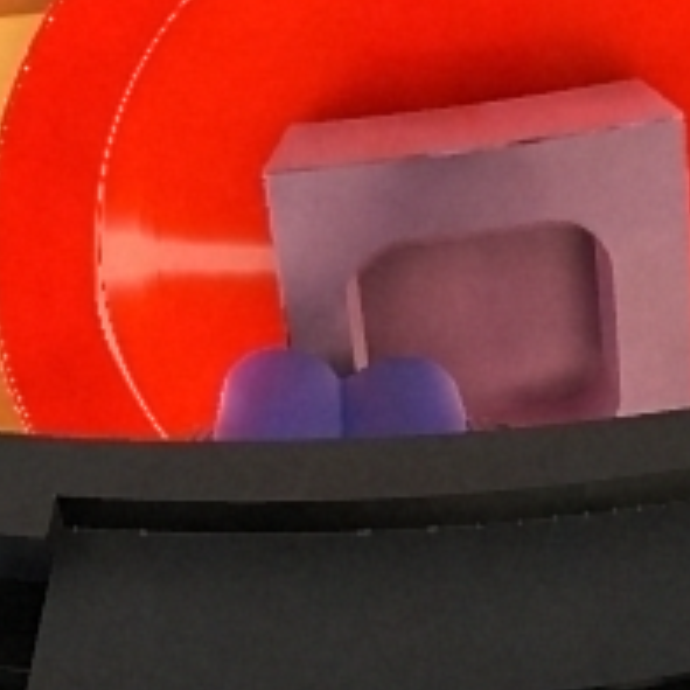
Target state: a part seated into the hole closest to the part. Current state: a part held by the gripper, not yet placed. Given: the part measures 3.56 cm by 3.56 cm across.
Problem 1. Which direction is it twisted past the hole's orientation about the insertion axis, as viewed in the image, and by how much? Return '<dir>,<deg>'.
clockwise,13

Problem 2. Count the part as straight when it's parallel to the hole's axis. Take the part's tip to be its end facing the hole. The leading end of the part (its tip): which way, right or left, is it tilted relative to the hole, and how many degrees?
Left, 5°

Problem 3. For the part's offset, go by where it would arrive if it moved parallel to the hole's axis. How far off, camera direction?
13.7 mm too far from the camera.

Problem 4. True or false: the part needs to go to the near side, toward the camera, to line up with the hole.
True

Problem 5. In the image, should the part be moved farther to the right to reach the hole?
Yes

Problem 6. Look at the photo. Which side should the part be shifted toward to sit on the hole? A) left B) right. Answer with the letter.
B

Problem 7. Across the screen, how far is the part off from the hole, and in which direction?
22.9 mm to the left
